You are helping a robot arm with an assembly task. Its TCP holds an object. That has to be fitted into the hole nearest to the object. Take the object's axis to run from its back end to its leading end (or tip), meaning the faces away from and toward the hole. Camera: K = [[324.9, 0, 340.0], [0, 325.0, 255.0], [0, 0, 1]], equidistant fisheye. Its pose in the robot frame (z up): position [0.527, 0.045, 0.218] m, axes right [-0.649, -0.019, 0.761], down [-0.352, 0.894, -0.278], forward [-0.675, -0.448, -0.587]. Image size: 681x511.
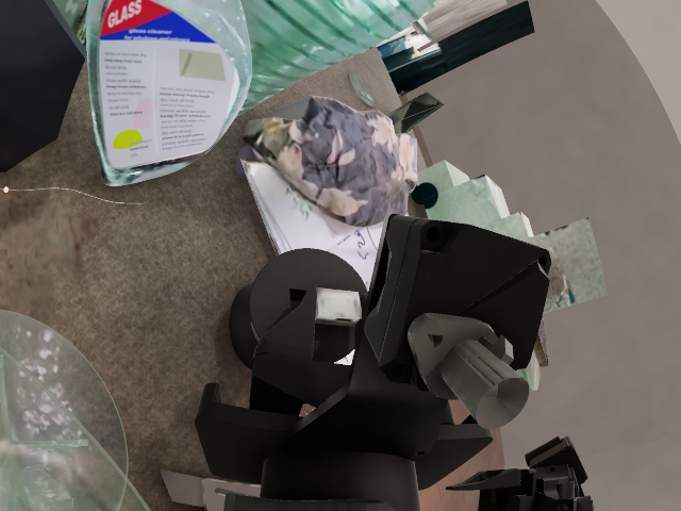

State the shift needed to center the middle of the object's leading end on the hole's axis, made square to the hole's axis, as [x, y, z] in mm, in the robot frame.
[10.2, -6.1, -7.3]
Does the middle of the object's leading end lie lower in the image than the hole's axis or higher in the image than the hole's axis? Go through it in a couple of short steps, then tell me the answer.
Leading end at (333, 312), hole at (311, 304)
Gap along the axis ≈ 7.3 mm
Pushed straight in, it lands at (331, 315)
Its miss has a component of 10.1 px down in the image
Scale that way ≈ 1.55 px/mm
Offset = 10.1 / 1.55 = 6.5 mm
Answer: lower
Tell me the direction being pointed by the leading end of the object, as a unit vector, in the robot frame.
[-0.60, 0.05, -0.80]
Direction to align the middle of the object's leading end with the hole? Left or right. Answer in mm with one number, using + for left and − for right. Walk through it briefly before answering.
Leading end at (333, 312), hole at (311, 304)
Gap along the axis ≈ 7.3 mm
Pushed straight in, it lands at (331, 315)
Its miss has a component of 19.7 px right
Scale that way ≈ 1.59 px/mm
Offset = 19.7 / 1.59 = 12.4 mm
Answer: 12.4
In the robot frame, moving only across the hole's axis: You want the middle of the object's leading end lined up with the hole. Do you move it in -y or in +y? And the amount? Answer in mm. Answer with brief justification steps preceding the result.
Move right ≈ -12.3 mm, along [-0.81, -0.03, 0.59]
Move down in the image ≈ -6.5 mm, along [-0.04, 1.00, -0.01]
y: -12.3 × -0.03 + -6.5 × 1.0 = -6.1 mm
Answer: 6.1 mm -y
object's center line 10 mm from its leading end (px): (336, 307)
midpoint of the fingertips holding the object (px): (336, 298)
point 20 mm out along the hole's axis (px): (316, 294)
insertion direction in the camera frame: [-0.23, 0.40, 0.89]
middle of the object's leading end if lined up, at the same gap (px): (313, 300)
